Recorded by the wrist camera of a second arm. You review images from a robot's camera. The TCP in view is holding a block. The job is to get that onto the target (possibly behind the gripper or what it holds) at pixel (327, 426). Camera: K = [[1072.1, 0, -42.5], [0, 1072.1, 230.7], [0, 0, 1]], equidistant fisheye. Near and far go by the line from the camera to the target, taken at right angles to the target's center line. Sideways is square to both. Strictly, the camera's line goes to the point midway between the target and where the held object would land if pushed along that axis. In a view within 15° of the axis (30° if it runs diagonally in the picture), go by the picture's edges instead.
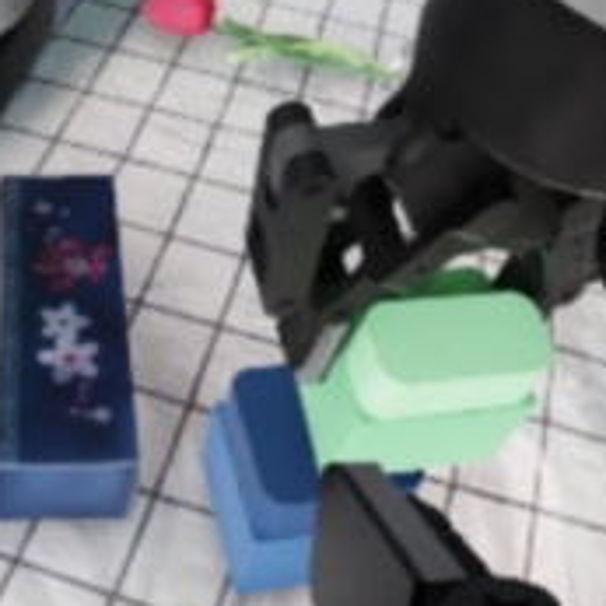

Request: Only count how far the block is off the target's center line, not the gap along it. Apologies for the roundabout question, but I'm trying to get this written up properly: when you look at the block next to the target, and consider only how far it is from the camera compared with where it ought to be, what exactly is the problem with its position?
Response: It's too far from the camera
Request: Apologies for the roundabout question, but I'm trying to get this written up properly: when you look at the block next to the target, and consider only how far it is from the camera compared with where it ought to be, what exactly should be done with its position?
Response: Move it closer to the camera
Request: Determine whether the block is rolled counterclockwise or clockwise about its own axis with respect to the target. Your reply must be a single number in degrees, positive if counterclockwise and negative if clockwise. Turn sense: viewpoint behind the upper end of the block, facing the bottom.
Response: -1
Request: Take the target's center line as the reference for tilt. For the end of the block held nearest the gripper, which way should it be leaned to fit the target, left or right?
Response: left
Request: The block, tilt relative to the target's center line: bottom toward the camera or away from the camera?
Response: Away
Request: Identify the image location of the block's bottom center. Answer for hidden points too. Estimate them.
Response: (385, 388)
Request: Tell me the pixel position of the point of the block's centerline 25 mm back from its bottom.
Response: (411, 349)
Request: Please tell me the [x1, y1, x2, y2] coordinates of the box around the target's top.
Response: [225, 352, 432, 510]
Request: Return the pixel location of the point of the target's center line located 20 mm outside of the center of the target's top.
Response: (340, 390)
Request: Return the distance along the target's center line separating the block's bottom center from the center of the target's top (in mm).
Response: 19 mm
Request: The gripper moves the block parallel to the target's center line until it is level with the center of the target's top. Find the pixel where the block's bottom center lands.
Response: (371, 422)
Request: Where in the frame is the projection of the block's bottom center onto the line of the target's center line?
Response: (340, 391)
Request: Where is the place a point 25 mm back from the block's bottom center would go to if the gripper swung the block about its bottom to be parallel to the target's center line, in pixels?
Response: (405, 338)
